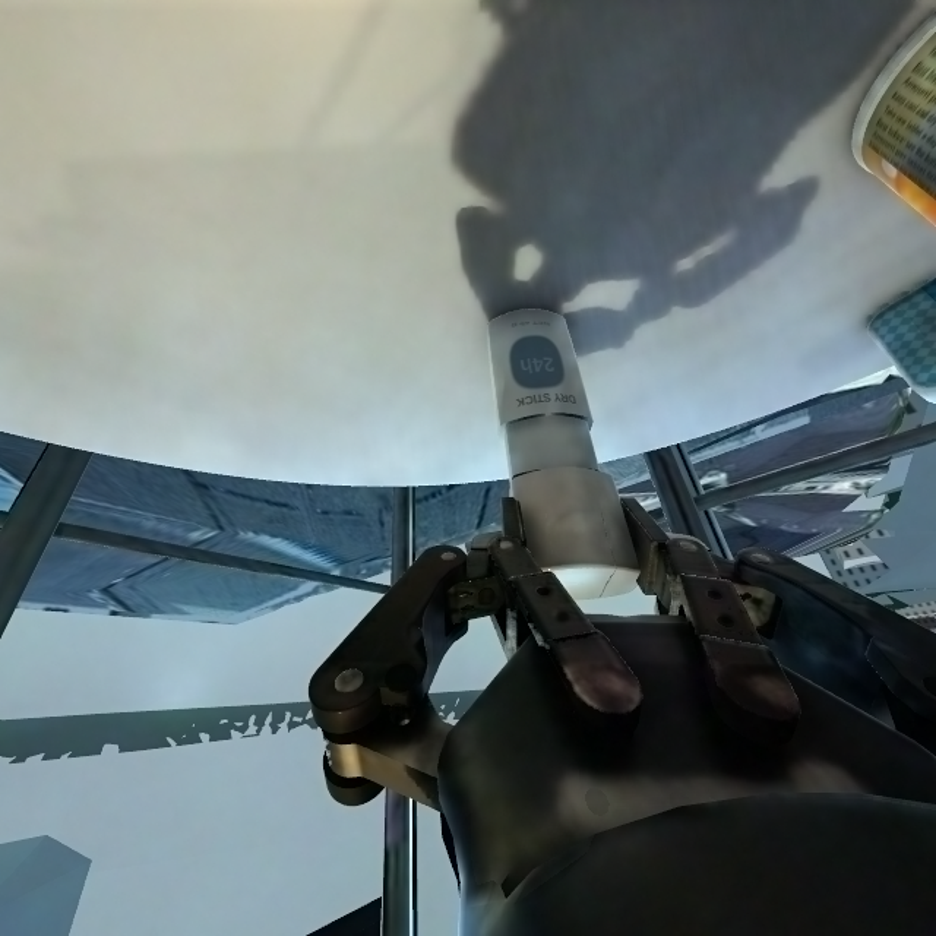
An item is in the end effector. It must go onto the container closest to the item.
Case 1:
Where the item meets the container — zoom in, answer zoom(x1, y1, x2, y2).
zoom(490, 460, 670, 640)
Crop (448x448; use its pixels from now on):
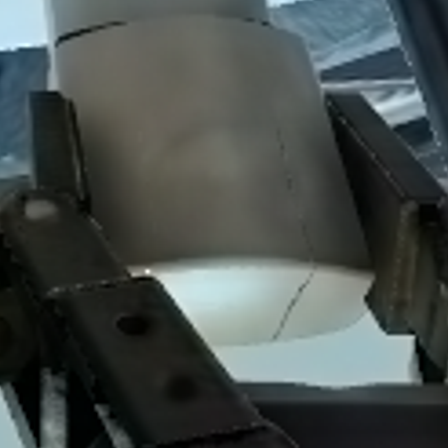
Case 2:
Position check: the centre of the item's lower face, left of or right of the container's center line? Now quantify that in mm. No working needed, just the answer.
right, 2 mm
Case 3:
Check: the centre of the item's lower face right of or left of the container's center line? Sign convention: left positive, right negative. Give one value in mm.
-2
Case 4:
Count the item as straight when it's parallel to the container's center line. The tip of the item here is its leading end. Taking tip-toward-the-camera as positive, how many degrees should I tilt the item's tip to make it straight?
12 degrees
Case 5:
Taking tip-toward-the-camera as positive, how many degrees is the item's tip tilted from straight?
-12 degrees
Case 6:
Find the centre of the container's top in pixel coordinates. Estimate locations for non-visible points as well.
[160, 51]
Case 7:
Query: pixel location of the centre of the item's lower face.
[174, 69]
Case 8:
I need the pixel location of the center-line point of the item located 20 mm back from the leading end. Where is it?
[191, 164]
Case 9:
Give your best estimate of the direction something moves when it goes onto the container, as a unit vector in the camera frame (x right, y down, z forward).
[-0.06, -0.86, 0.50]
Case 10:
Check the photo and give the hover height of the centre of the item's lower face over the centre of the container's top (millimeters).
4 mm
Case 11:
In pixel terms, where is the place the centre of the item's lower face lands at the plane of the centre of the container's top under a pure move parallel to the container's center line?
[170, 49]
